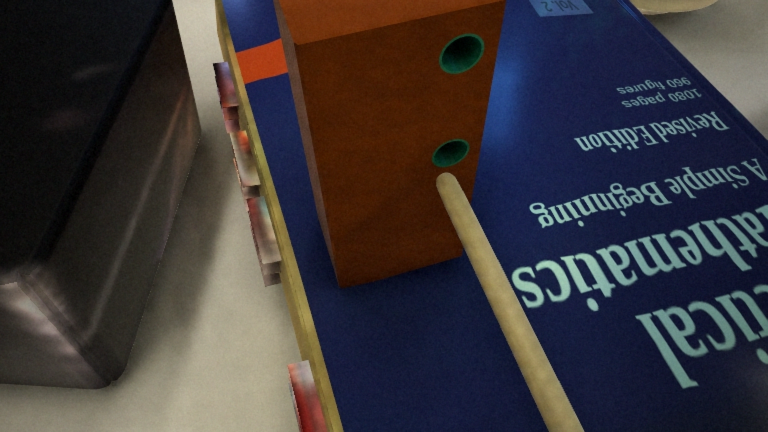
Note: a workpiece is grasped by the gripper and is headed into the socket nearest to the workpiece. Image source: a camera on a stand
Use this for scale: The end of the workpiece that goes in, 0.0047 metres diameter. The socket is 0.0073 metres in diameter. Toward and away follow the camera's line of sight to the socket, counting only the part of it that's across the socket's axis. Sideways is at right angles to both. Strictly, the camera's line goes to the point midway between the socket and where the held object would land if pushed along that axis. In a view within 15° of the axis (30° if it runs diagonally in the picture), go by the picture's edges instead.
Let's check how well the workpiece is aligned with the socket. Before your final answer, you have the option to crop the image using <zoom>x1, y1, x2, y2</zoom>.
<zoom>400, 110, 570, 280</zoom>
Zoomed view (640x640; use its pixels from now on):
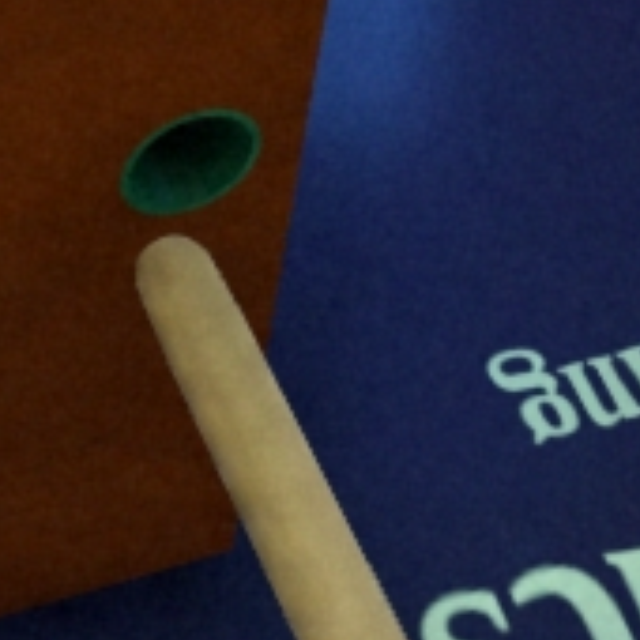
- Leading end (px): [165, 255]
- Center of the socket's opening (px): [190, 163]
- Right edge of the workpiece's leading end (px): [200, 237]
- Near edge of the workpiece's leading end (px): [154, 234]
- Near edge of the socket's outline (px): [173, 126]
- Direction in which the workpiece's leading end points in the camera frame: [-0.29, -0.77, 0.57]
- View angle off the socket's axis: 54 degrees
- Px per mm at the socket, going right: 18.1
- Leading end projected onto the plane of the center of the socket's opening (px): [138, 199]
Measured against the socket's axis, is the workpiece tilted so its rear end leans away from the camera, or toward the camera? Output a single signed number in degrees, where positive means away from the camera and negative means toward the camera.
-1
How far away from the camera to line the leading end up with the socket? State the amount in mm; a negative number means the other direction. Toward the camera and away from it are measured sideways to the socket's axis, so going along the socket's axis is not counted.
-0.8
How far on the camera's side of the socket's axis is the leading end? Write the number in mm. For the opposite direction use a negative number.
-0.8
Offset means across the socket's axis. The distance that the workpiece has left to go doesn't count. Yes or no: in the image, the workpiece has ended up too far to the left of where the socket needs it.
Yes
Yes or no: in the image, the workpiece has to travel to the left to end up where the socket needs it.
No
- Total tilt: 1 degree
